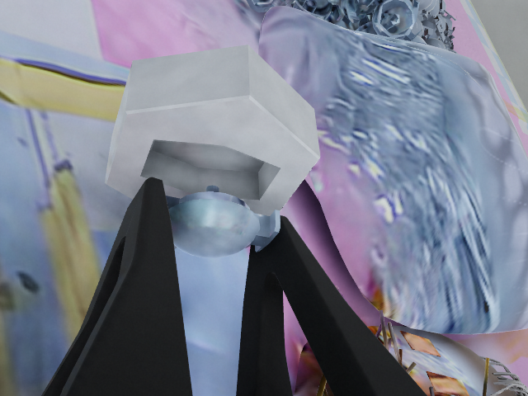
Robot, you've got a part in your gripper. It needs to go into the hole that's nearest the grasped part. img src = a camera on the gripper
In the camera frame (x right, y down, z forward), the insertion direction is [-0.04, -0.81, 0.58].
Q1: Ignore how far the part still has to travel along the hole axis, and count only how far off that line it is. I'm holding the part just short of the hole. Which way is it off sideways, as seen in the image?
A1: Right.
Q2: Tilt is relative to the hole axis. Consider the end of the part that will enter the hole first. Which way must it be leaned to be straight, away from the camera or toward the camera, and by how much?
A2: Away from the camera, 3°
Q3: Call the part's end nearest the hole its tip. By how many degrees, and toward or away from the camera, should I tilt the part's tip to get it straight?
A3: 3 degrees, away from the camera.
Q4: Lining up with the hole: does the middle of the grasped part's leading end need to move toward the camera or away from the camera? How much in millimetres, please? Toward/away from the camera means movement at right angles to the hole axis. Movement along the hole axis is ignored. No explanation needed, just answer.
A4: toward, 1.6 mm
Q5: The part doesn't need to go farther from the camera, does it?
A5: No, it doesn't.
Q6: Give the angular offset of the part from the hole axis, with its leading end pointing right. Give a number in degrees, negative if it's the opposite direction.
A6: +1
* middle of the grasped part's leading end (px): (212,189)
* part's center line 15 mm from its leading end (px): (210,239)
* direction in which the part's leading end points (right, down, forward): [-0.01, -0.84, 0.54]
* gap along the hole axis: 4.4 mm
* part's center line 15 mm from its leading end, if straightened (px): (211,237)
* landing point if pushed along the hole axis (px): (212,175)
